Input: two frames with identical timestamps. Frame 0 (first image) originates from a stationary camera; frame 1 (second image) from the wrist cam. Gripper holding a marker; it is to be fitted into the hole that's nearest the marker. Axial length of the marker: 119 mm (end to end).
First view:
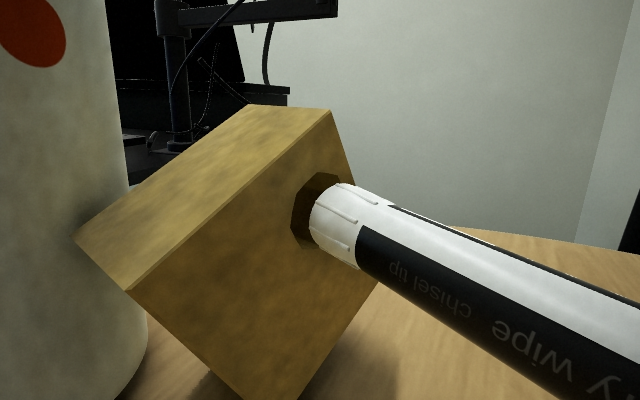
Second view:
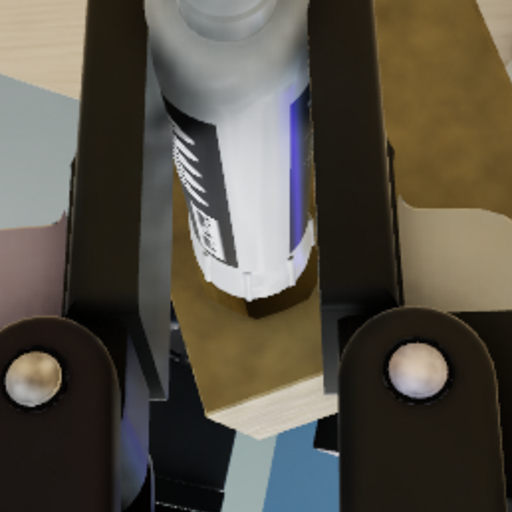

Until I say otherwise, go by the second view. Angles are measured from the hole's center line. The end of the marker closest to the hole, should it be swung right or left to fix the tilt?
It should be swung right.
